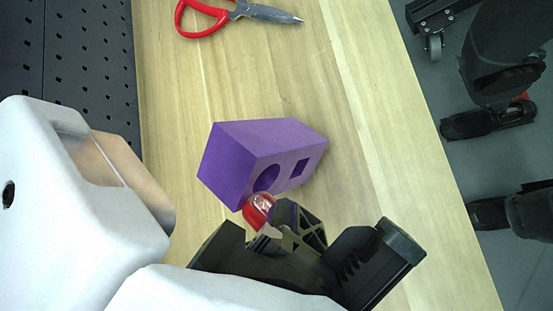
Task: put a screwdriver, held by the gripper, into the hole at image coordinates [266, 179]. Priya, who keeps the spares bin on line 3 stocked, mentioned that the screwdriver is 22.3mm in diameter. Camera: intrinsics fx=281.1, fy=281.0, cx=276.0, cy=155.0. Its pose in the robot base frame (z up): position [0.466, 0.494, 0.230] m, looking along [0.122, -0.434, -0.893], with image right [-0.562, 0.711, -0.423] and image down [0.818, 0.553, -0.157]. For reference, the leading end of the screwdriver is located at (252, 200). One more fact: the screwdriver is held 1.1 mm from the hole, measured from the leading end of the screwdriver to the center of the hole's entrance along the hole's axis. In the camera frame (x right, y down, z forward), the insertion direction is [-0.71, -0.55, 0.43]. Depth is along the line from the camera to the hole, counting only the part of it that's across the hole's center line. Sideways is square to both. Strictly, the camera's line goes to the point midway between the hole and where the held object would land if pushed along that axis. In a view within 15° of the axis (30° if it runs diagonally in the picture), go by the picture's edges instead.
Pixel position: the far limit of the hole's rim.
(271, 184)

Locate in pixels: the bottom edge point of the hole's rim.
(253, 194)

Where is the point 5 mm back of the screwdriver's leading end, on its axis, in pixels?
(257, 206)

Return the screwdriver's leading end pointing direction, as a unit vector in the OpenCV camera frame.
[-0.68, -0.60, 0.43]

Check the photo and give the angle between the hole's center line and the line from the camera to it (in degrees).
66°

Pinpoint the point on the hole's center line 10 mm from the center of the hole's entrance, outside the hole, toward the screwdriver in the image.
(278, 188)

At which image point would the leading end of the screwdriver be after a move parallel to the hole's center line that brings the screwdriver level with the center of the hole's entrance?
(250, 199)

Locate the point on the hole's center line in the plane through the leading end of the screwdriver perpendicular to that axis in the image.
(268, 180)

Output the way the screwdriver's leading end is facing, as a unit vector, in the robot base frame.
[-0.05, -1.00, 0.00]

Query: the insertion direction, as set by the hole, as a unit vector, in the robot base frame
[0.00, -1.00, 0.00]

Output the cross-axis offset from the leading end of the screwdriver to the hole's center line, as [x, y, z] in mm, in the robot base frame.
[-16.3, 0.0, -2.2]

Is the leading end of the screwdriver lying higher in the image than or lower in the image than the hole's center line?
lower
